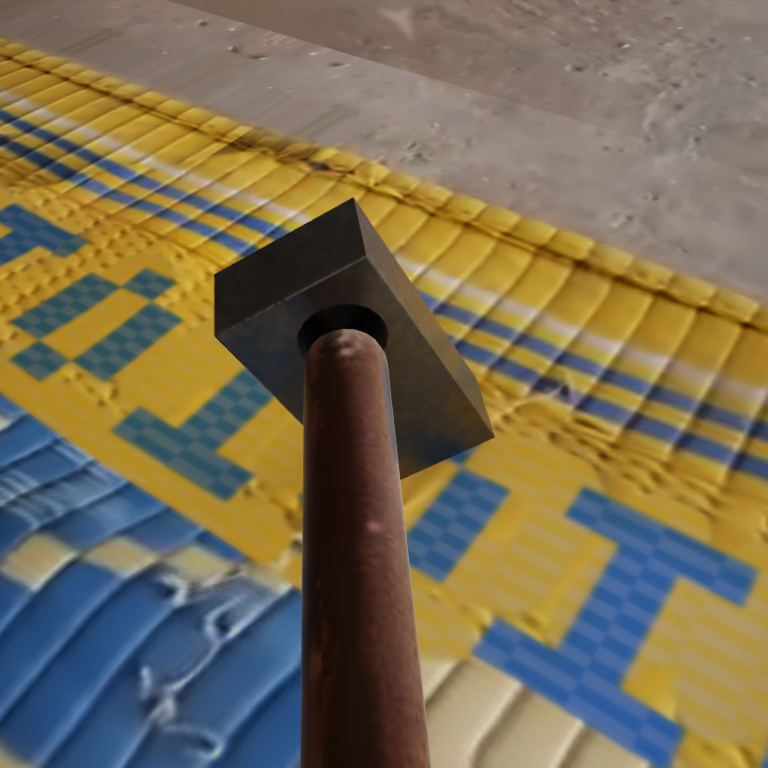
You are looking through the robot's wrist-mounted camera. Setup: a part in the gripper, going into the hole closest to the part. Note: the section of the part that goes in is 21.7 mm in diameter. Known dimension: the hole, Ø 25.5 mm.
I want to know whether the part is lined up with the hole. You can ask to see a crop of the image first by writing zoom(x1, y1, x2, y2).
zoom(100, 230, 530, 660)
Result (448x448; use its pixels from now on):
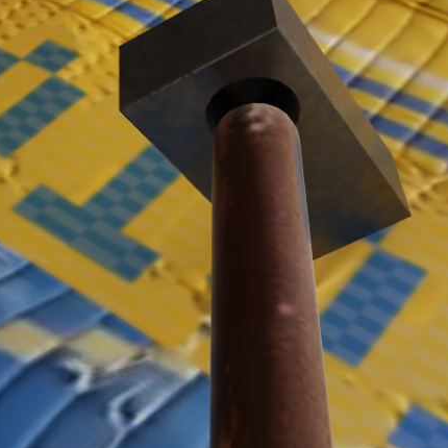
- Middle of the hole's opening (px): (252, 114)
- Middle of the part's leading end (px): (255, 134)
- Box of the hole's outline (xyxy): [205, 77, 299, 148]
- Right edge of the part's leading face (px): (296, 129)
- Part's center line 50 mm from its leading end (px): (263, 284)
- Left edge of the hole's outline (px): (205, 122)
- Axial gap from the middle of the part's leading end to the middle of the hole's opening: 13 mm
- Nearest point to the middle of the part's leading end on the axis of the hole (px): (258, 147)
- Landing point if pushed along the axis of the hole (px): (250, 101)
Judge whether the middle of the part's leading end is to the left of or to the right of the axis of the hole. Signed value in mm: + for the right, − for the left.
0
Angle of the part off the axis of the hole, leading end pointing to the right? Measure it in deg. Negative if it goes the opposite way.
4.2
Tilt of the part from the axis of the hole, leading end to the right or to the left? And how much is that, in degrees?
Right, 4.2 degrees
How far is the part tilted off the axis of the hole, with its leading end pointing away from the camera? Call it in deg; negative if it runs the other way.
4.3
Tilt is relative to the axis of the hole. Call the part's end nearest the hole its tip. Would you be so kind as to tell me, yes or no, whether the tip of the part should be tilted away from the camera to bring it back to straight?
No
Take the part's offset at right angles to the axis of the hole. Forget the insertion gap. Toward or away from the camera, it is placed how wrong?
Too much toward the camera
